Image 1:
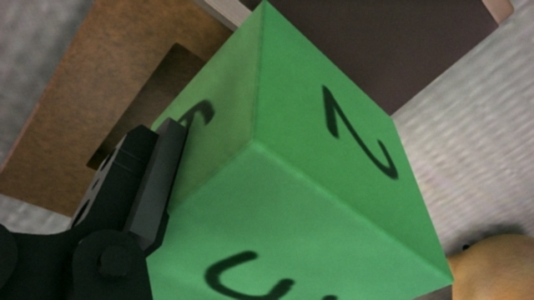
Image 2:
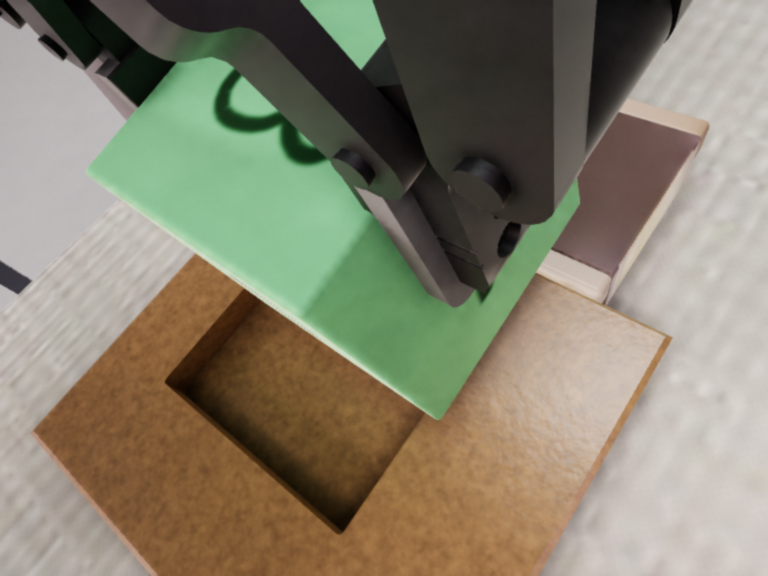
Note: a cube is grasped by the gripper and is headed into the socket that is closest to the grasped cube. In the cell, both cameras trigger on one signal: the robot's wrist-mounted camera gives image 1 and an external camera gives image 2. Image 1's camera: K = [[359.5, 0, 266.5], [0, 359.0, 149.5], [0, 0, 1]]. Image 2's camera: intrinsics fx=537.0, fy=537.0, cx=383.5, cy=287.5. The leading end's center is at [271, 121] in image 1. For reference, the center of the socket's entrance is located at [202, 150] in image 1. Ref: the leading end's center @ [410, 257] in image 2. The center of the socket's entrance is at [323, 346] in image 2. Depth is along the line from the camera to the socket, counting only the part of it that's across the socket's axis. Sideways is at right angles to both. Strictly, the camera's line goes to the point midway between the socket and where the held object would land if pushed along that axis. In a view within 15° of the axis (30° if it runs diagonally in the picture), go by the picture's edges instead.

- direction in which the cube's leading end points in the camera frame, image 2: [0.37, 0.42, 0.83]
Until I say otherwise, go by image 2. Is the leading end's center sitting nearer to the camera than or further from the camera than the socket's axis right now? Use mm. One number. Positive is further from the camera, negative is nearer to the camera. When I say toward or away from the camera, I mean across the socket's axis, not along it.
6.5
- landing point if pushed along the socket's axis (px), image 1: [268, 109]
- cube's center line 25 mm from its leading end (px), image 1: [269, 166]
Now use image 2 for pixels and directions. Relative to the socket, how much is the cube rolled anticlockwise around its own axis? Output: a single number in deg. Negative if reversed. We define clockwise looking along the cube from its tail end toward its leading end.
-1
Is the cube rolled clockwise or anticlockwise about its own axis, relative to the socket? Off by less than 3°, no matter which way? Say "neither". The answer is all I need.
neither
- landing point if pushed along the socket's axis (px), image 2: [415, 271]
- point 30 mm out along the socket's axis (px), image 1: [201, 203]
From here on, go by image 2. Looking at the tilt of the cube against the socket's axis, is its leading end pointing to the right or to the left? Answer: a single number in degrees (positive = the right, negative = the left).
9
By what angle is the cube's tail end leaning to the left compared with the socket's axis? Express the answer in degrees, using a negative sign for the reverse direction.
9
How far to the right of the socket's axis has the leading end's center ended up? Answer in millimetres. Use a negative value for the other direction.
33.2
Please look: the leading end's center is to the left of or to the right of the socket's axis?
right
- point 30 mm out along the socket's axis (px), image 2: [281, 296]
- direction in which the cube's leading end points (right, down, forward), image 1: [0.03, -0.67, 0.74]
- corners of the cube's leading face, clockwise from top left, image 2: [388, 136], [582, 203], [440, 423], [265, 303]
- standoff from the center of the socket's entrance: 8.0 mm
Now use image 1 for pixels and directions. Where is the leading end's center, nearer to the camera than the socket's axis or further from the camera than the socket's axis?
nearer
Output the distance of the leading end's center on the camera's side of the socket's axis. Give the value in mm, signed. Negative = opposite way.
18.0
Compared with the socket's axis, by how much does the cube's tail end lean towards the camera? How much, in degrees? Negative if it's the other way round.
-1
